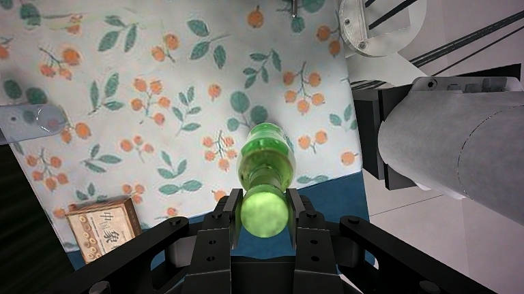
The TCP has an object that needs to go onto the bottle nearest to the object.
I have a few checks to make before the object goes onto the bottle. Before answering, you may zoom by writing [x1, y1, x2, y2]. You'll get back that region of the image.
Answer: [220, 140, 320, 240]
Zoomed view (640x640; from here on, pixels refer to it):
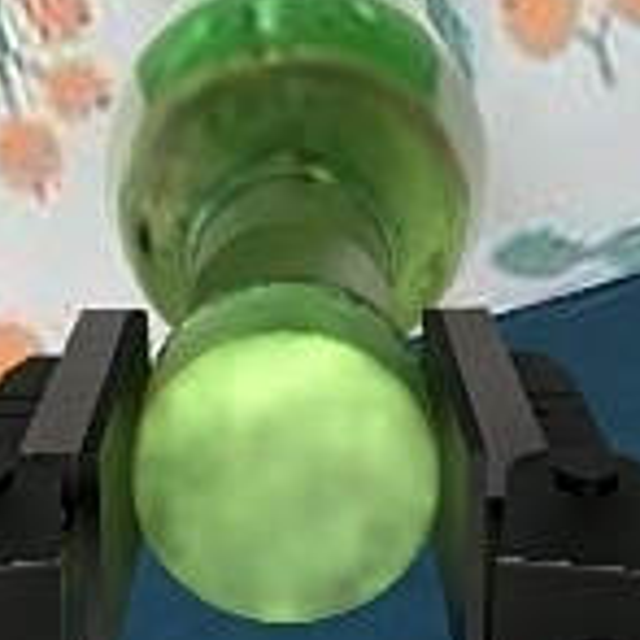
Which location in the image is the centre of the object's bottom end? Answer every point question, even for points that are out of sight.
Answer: [287, 412]
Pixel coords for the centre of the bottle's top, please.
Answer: [289, 320]
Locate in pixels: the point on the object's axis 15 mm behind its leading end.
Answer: [285, 473]
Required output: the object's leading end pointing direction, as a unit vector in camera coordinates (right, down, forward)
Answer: [0.02, -0.13, 0.99]
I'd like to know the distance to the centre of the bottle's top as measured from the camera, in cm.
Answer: 17.8 cm
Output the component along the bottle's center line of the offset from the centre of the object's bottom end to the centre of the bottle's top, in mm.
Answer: 23.4 mm
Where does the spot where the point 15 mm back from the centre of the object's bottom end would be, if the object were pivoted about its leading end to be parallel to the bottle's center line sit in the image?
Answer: [284, 486]
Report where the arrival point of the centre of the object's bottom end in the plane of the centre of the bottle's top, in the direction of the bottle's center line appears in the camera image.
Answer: [290, 321]
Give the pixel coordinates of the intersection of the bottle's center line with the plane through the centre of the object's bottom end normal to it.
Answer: [286, 411]
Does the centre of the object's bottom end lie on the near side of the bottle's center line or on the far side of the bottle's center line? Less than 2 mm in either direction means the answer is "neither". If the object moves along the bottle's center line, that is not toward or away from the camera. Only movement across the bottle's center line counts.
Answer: neither
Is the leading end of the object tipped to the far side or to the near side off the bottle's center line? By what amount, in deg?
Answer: Far side, 5.4 degrees
